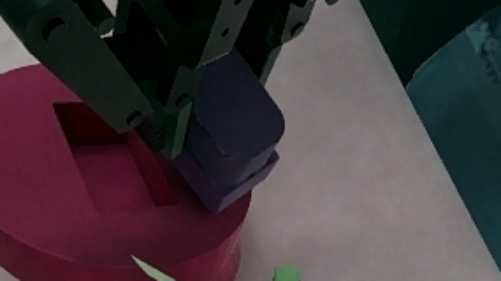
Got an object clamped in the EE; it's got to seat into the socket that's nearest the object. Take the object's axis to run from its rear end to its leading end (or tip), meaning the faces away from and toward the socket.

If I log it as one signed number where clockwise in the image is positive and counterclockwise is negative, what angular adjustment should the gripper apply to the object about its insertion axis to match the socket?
21°
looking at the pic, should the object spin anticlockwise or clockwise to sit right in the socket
clockwise
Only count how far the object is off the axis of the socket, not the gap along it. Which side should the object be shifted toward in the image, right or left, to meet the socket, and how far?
Left, 33 mm
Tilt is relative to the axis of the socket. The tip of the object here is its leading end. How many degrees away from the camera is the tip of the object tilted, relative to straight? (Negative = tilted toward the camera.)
25°
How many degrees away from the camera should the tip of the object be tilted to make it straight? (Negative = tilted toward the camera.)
-25°
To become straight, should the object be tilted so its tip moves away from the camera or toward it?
It should be tilted so its tip moves toward the camera.
